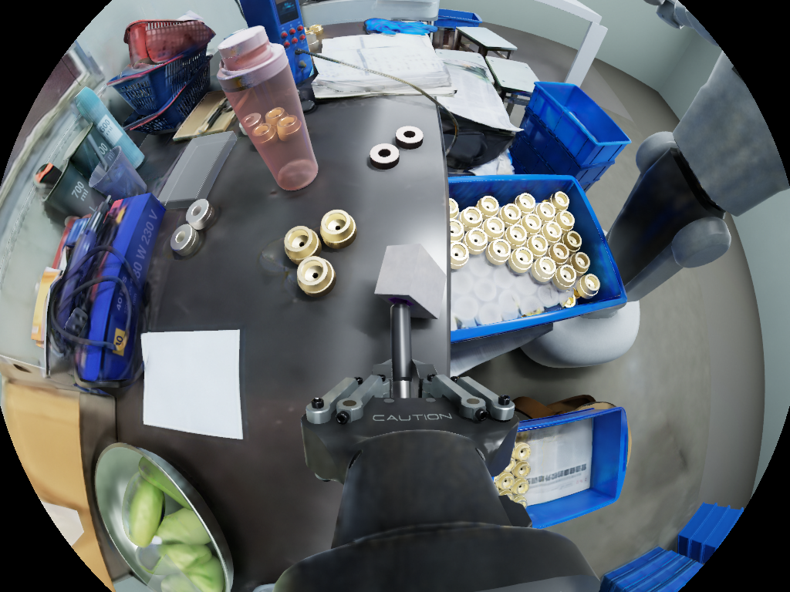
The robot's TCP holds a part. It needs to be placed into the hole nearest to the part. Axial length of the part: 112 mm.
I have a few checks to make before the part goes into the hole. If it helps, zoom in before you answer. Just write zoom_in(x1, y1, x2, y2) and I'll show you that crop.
zoom_in(370, 280, 480, 390)
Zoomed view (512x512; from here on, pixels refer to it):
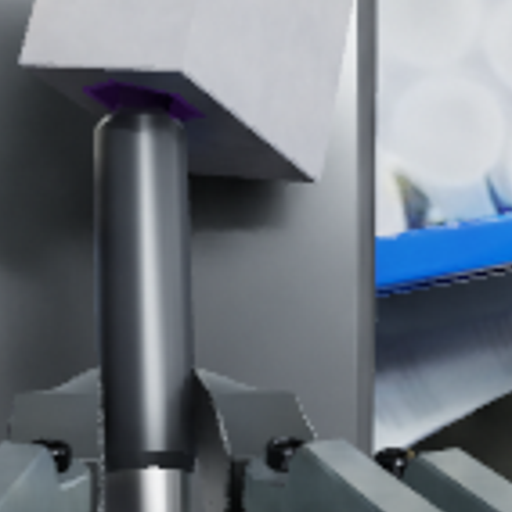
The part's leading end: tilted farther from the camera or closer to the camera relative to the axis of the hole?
farther
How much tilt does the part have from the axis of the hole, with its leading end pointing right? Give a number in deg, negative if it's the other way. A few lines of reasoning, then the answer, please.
Leading end at [139, 120]
50 mm back along its center line: [145, 383]
If it were straight, that would be at [77, 382]
The difference has a component of 65.3 px right
At about 5.73 px/mm, that's 65.3 / 5.73 = 11.4 mm
Its back end leans asin(11.4 / 50) = 13° that way, so its leading end points left
Answer: -13
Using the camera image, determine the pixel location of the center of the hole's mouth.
[142, 102]
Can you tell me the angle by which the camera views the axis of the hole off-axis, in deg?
74
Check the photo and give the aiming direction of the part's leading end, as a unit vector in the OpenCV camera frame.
[-0.01, -0.90, 0.44]
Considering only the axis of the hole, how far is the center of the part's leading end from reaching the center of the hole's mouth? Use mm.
2.7 mm
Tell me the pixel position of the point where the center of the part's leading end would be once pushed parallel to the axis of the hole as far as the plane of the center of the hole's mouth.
[143, 106]
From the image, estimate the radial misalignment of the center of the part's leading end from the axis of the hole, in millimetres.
2.3
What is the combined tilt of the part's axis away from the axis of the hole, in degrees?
16
